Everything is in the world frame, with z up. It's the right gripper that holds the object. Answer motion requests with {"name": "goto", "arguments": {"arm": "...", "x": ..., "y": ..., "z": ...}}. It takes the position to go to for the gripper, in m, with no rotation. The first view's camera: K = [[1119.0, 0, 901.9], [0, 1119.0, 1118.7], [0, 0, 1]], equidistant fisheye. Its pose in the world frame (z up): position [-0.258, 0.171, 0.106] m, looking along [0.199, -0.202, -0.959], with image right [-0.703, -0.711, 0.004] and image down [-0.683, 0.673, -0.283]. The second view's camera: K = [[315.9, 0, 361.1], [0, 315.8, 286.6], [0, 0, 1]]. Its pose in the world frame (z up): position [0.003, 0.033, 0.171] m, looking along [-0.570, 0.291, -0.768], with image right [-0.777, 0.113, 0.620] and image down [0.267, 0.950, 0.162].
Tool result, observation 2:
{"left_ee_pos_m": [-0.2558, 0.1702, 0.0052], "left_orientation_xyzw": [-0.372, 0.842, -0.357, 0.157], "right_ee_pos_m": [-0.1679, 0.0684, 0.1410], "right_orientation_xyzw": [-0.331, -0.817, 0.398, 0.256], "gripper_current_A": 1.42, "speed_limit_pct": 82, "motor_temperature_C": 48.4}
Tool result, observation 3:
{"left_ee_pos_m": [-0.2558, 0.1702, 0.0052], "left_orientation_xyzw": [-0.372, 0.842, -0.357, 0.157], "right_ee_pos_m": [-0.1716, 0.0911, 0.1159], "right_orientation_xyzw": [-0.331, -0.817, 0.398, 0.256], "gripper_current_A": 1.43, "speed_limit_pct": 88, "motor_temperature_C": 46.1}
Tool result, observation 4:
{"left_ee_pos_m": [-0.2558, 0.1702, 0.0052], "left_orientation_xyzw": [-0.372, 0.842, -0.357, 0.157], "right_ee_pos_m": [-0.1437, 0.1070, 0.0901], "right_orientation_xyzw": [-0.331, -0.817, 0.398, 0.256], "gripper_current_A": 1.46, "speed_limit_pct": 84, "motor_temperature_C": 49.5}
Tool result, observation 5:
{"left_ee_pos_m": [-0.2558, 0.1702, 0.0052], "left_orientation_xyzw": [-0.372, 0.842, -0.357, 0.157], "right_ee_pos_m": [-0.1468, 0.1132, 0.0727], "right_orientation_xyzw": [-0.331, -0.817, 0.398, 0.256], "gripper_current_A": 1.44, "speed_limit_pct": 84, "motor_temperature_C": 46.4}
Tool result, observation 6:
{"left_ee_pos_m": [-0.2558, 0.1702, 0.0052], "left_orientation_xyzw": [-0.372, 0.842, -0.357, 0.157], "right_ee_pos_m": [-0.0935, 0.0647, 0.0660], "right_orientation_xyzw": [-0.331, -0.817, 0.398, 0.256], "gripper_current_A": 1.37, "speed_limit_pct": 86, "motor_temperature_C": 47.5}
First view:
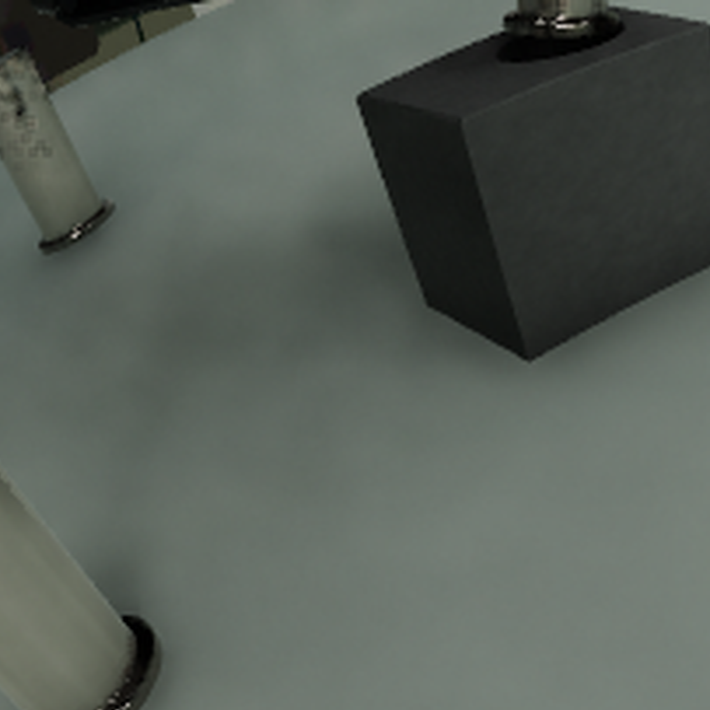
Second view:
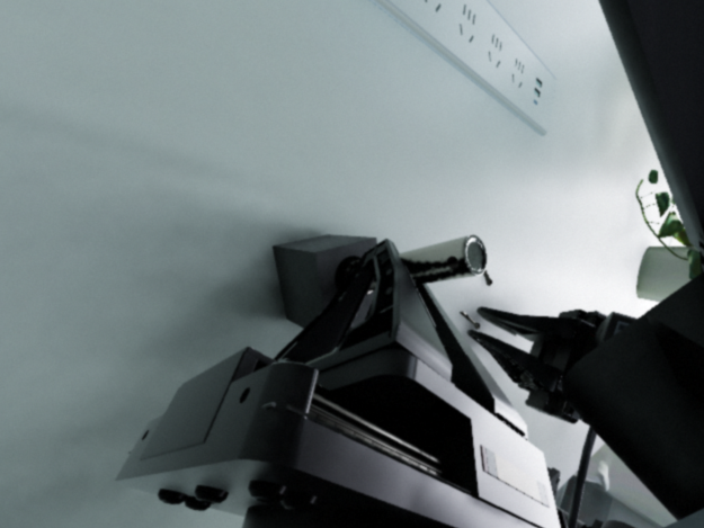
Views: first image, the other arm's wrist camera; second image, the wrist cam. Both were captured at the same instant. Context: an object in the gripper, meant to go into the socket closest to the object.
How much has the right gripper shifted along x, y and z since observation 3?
[0.0781, -0.0264, -0.0499]
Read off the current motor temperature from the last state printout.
47.5 C
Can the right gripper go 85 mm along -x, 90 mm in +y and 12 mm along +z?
{"name": "goto", "arguments": {"arm": "right", "x": -0.1785, "y": 0.1547, "z": 0.0780}}
